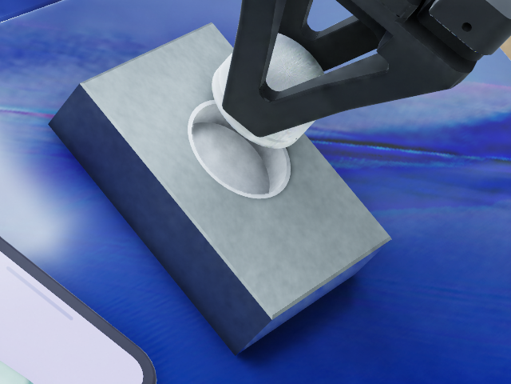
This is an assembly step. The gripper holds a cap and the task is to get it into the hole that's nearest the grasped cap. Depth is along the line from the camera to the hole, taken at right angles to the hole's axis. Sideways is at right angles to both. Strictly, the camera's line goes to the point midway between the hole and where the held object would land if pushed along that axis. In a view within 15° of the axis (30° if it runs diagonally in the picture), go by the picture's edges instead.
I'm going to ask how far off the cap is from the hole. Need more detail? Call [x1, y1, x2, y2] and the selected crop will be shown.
[130, 0, 390, 260]
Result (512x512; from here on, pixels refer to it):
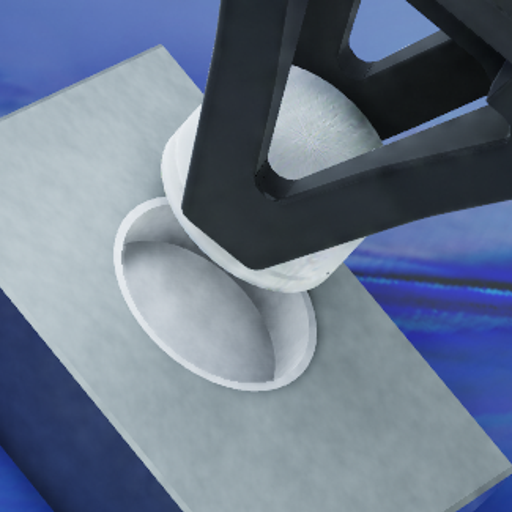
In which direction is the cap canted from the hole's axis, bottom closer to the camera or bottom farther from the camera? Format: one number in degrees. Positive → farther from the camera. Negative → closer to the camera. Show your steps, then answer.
If it were straight, the cap would be seen about 51° from end-on
It's seen about 52° from end-on
Its tail end leans 52 - 51 = 1° farther from the camera, so its bottom points closer to the camera
Answer: -1
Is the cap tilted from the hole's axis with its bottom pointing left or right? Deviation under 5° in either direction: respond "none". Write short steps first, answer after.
Bottom at (250, 205)
10 mm back along its center line: (287, 165)
If it were straight, that would be at (286, 165)
The difference has a component of 1.2 px right
At about 6.88 px/mm, that's 1.2 / 6.88 = 0.2 mm
Its tail end leans asin(0.2 / 10) = 1° that way, so its bottom points left
Answer: none
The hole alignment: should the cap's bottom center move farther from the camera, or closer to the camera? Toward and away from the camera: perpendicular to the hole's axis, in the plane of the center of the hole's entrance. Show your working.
Bottom at (250, 205), hole at (216, 292)
Gap along the axis ≈ 4.9 mm
Pushed straight in, it lands at (233, 224)
Its miss has a component of 61.6 px farther from the camera
Scale that way ≈ 4.41 px/mm
Offset = 61.6 / 4.41 = 14.0 mm
Answer: Closer
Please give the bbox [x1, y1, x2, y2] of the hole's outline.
[121, 203, 308, 383]
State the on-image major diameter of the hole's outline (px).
217
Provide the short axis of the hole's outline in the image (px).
141
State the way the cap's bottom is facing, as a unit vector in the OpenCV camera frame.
[-0.54, 0.55, 0.64]
